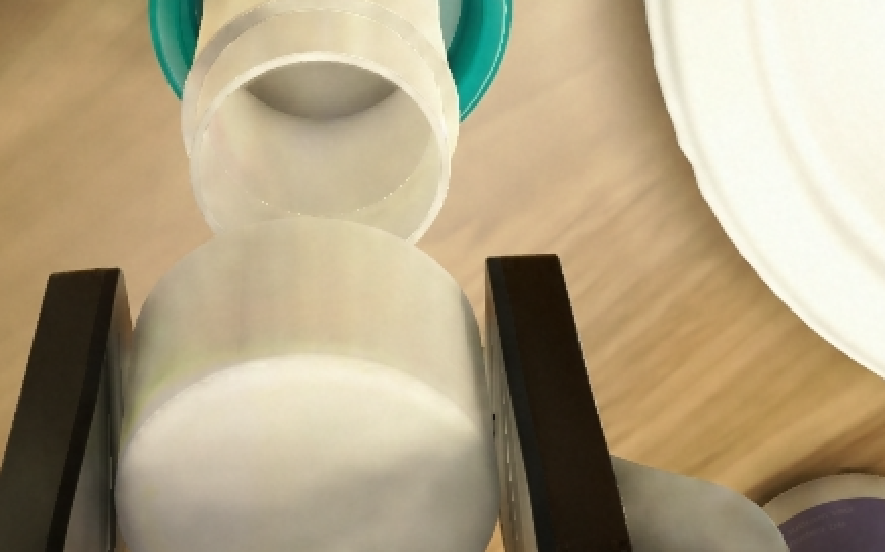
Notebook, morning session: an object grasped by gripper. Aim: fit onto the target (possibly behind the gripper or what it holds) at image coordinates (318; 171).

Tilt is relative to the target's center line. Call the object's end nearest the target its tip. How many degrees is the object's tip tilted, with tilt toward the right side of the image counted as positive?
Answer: -2°
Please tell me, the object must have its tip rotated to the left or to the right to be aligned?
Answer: To the right.
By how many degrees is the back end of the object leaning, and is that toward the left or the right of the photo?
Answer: 2°, toward the right.
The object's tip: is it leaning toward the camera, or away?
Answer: toward
